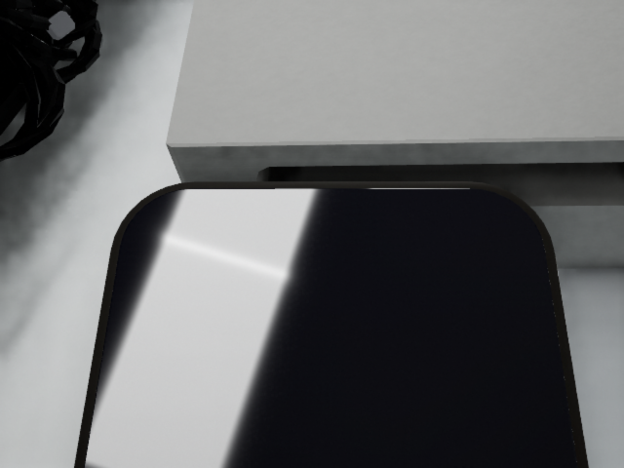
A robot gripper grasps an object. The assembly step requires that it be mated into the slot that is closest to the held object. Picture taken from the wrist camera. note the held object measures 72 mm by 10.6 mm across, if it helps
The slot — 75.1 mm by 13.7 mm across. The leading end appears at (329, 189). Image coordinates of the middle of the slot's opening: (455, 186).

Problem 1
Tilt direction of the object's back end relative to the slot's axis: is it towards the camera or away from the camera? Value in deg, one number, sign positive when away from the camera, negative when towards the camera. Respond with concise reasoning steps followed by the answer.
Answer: If it were straight, the object would be seen about 54° from end-on
It's seen about 62° from end-on
Its back end leans 62 - 54 = 8° away from the camera, so its leading end points towards the camera
Final answer: 8

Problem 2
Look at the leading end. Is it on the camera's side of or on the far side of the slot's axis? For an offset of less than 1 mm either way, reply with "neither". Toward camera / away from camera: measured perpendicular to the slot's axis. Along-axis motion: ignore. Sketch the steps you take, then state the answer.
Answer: Leading end at (329, 189), slot at (455, 186)
Gap along the axis ≈ 5.9 mm
Pushed straight in, it lands at (330, 163)
Its miss has a component of 33.2 px towards the camera
Scale that way ≈ 3.27 px/mm
Offset = 33.2 / 3.27 = 10.2 mm
Final answer: camera's side

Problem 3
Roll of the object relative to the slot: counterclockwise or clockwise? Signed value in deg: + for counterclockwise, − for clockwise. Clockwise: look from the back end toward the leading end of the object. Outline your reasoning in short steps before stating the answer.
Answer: Across its leading end, its midline runs from (166, 190) to (496, 189)
Matched to the slot, that would run from (167, 191) to (497, 188)
So it's rolled about 1° clockwise
Final answer: -1

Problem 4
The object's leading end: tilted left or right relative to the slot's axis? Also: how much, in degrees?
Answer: 1° right

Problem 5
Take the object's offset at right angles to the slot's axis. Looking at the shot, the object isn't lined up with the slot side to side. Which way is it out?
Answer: Left

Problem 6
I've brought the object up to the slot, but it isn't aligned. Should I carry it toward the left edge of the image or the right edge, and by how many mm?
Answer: The right edge, 22.6 mm

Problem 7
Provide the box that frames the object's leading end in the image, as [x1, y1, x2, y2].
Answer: [159, 176, 503, 202]

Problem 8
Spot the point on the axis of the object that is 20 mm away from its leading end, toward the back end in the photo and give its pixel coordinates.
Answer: (329, 299)

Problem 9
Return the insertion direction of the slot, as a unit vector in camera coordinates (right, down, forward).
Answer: [0.02, -0.85, 0.52]

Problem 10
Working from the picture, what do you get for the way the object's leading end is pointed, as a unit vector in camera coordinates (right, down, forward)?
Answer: [0.02, -0.92, 0.40]

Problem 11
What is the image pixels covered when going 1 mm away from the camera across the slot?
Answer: 3.1

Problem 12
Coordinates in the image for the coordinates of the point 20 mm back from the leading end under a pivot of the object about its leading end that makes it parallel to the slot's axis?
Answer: (329, 293)
